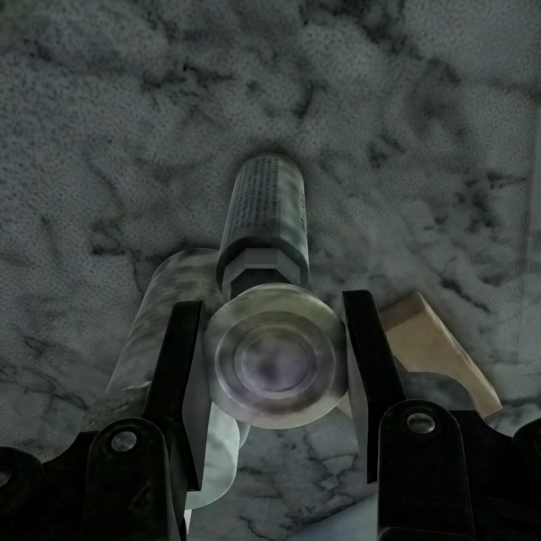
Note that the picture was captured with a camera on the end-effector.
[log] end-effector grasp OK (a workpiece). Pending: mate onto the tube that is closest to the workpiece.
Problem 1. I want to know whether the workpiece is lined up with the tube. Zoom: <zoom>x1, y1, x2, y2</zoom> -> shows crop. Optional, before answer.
<zoom>130, 180, 420, 470</zoom>
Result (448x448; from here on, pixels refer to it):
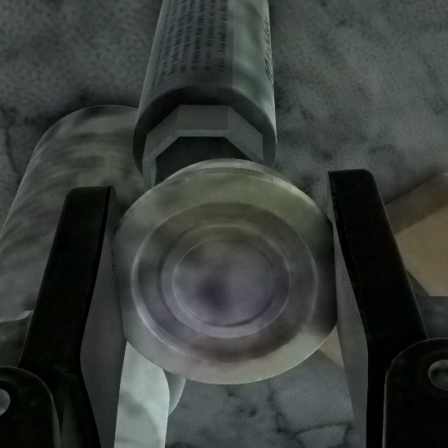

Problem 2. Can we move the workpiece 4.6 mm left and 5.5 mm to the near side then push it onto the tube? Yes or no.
No. That move goes the wrong way. Swing the workpiece's back end 8.4° to the far side, pivoting on its leading end. Shift the workpiece 4.6 mm left and 5.5 mm to the far side. Then push it straight on.
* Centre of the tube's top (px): [203, 181]
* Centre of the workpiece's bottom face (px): [227, 241]
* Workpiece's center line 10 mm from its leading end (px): [225, 274]
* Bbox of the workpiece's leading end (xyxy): [136, 157, 318, 318]
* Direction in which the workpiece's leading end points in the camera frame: [0.04, -0.38, 0.92]
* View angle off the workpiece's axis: 29.4°
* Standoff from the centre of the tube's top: 24.5 mm
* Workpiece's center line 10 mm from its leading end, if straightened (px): [225, 283]
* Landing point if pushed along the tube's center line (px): [229, 157]
